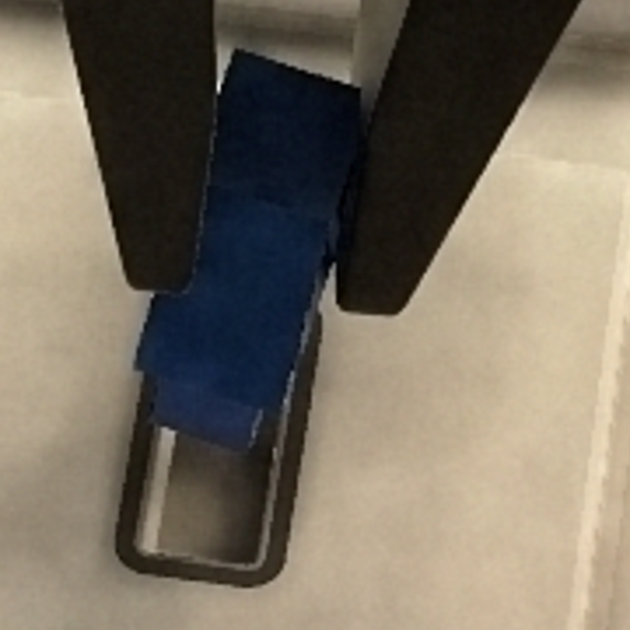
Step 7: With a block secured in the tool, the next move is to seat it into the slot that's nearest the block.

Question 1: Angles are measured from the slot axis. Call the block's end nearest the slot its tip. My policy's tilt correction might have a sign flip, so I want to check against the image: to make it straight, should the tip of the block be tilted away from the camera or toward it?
The tip should be tilted toward the camera.
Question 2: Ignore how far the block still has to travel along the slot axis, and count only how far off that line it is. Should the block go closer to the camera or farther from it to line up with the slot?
Closer
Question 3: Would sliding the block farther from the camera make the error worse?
Yes
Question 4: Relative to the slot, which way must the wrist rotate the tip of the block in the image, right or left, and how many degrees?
Right, 5 degrees
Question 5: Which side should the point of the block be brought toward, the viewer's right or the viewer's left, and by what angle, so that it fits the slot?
The viewer's right, 5°
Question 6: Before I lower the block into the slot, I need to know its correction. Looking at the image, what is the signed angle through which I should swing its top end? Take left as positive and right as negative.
5°
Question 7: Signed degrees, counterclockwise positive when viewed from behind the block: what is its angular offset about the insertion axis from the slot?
-9
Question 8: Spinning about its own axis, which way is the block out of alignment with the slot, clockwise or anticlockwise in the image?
It's out clockwise.
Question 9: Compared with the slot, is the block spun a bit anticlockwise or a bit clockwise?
clockwise
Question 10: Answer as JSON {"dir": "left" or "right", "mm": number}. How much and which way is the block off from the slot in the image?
{"dir": "right", "mm": 1.1}
